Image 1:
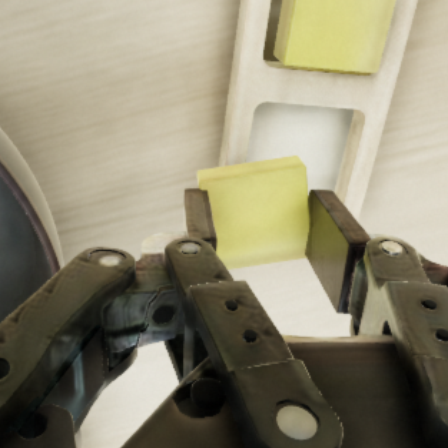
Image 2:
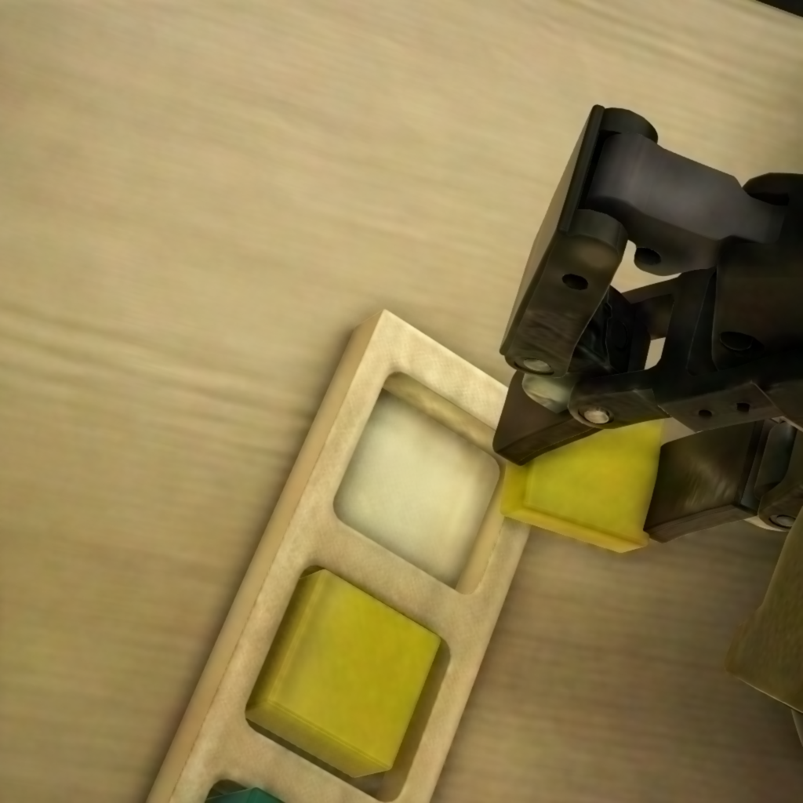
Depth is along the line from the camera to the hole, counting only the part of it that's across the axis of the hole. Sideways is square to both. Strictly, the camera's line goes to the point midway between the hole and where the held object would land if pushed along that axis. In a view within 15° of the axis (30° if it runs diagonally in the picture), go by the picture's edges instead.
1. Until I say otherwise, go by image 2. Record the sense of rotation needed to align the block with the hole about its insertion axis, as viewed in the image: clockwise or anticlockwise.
clockwise

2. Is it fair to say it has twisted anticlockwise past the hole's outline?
Yes

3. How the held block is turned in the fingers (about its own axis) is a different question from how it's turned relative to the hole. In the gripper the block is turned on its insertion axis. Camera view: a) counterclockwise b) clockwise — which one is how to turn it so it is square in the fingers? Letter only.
b

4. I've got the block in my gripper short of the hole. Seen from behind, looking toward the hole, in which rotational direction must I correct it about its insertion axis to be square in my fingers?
Clockwise

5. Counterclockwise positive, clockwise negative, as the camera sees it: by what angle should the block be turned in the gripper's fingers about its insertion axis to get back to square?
-10°

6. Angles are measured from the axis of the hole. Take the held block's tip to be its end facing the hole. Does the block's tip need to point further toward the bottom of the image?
Yes

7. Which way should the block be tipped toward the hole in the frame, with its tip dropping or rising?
dropping

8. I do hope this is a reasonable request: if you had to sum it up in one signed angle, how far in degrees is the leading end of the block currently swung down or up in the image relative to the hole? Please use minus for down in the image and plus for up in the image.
+2°

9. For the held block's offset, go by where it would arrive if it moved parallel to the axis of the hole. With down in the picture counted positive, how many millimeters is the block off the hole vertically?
9 mm

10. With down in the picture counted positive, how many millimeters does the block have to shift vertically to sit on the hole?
-9 mm

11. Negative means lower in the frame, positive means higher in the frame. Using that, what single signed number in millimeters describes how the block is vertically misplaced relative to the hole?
-9 mm

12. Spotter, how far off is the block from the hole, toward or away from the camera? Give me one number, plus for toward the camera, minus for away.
-21 mm
